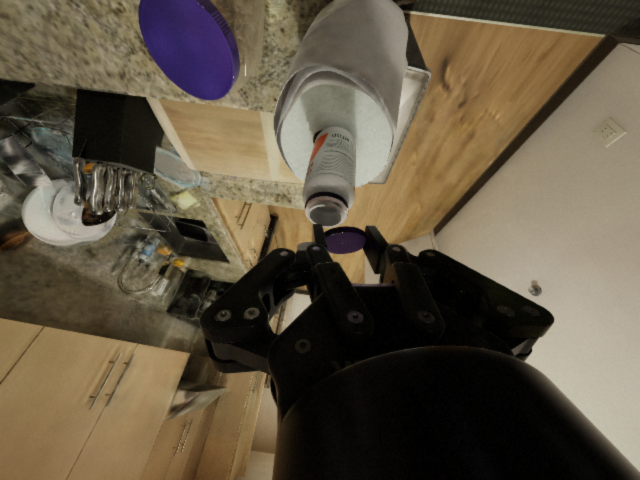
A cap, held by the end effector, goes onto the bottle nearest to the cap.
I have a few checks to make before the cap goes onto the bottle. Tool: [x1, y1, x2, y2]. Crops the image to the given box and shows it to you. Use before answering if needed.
[310, 170, 430, 290]
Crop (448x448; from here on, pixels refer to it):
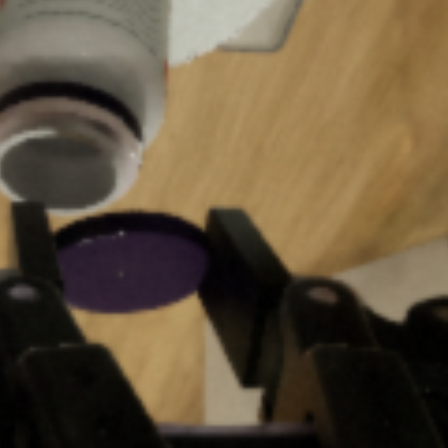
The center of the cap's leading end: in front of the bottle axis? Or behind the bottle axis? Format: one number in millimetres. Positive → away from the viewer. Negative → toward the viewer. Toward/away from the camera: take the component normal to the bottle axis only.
-2.4
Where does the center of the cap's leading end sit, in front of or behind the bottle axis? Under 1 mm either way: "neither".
In front
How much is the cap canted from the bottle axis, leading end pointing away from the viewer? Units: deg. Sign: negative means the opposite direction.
-4
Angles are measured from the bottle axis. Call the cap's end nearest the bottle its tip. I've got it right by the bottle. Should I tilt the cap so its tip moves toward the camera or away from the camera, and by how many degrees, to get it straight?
Tip away from the camera, 4°
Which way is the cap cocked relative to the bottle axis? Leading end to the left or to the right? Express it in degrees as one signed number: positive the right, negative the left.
-8
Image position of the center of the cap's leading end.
(123, 257)
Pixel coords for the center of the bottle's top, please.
(57, 176)
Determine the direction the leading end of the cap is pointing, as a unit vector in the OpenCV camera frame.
[-0.02, -0.88, 0.48]
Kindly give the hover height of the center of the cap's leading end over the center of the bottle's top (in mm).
22.3
